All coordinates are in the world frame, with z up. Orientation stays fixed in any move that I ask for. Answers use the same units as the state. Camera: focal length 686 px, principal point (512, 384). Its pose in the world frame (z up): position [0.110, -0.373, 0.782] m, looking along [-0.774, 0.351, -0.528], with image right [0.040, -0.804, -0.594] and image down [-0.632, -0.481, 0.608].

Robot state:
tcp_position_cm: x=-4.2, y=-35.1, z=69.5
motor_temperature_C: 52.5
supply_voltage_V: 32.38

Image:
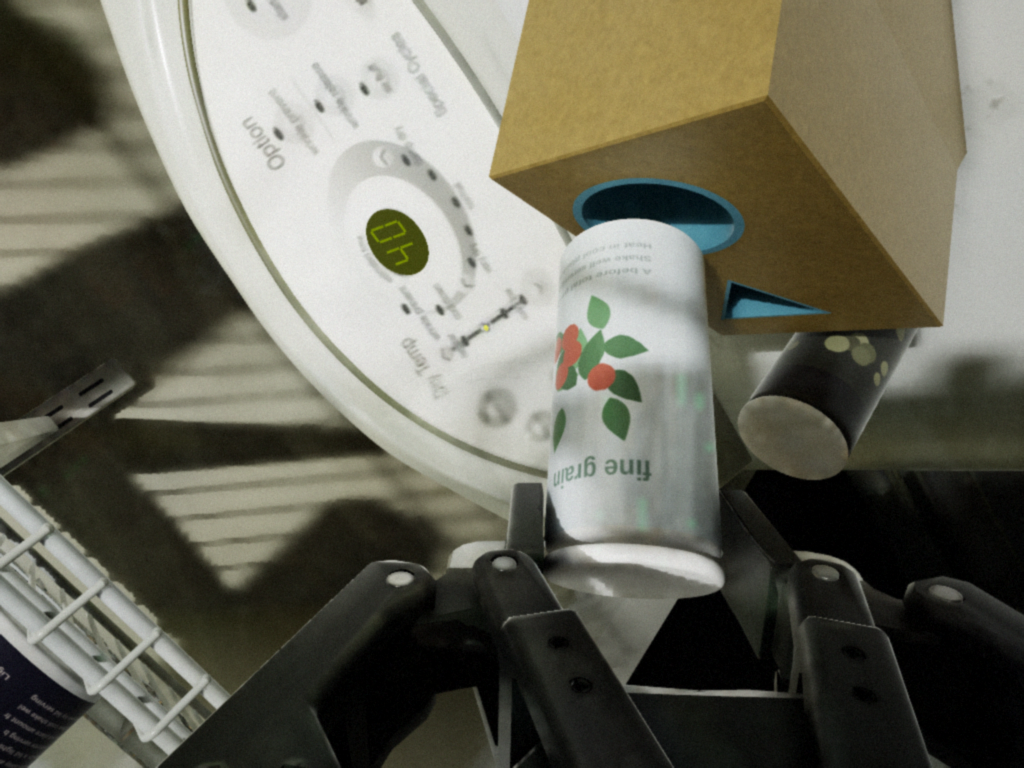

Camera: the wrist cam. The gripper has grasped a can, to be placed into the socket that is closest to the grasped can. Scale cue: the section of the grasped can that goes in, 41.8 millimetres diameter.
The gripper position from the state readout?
x=-4.2, y=-35.1, z=69.5
